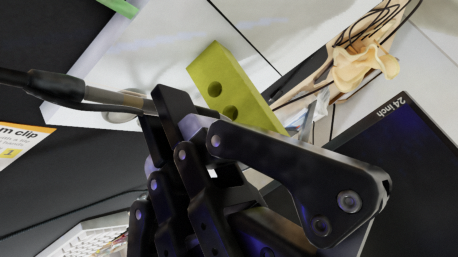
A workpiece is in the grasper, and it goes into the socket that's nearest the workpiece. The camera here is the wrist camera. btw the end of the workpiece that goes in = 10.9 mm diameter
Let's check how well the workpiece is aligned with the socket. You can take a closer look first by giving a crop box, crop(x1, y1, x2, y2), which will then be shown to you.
crop(190, 90, 290, 190)
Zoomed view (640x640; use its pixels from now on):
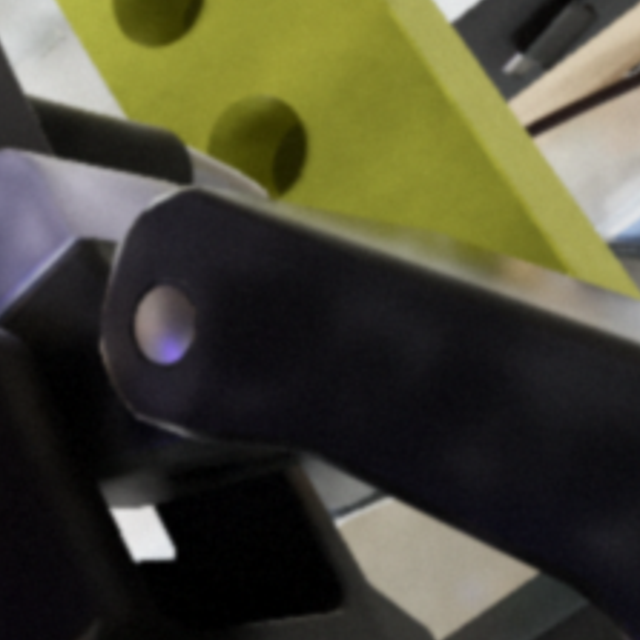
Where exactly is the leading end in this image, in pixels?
[257, 203]
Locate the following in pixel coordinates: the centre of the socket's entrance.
[256, 149]
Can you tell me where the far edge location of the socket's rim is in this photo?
[208, 139]
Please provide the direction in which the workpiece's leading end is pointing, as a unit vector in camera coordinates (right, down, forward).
[0.62, 0.11, 0.77]
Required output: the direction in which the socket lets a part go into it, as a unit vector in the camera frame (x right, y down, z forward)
[0.45, 0.07, 0.89]
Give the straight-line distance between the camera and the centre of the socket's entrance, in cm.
18.2 cm
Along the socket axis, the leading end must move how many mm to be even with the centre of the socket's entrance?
2.0 mm
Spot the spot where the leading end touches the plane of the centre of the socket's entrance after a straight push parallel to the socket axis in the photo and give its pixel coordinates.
[265, 205]
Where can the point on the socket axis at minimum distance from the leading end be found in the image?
[248, 147]
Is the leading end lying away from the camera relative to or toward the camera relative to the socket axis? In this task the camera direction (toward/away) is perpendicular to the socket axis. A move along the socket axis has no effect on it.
toward
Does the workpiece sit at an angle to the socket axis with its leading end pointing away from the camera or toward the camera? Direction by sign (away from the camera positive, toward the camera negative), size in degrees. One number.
-12
